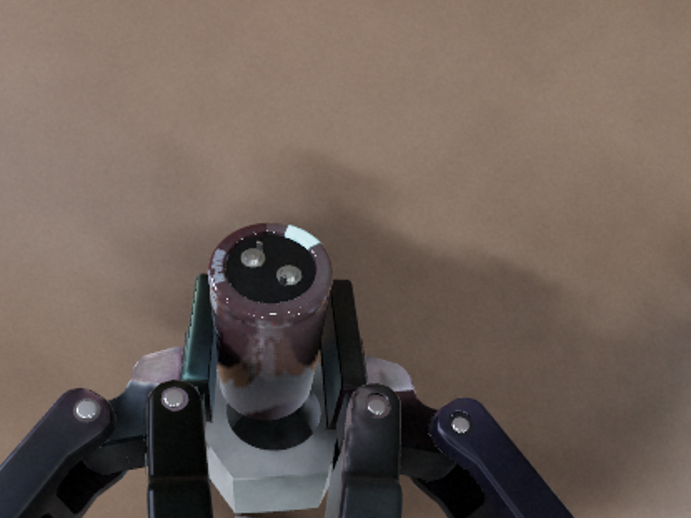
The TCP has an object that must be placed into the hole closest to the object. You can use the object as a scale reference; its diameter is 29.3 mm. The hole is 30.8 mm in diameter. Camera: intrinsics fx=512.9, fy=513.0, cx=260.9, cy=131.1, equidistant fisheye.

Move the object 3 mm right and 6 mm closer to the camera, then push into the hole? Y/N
No. Tilt the object's back end 8 degrees farther from the camera, pivoting on its leading end. Then make that move, and guide it straight in.
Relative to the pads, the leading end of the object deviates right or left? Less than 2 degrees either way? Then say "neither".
neither
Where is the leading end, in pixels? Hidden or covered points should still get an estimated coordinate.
(265, 380)
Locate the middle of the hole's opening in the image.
(273, 410)
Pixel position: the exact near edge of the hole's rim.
(272, 450)
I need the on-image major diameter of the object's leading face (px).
91
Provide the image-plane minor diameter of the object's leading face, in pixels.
78
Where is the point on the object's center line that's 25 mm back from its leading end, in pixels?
(267, 342)
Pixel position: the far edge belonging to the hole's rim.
(274, 374)
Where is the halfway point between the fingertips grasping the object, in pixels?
(268, 295)
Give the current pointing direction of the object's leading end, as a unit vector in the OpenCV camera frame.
[-0.01, 0.81, 0.59]
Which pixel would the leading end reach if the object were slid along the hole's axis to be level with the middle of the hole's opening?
(265, 396)
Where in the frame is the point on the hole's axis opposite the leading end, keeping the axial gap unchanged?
(274, 395)
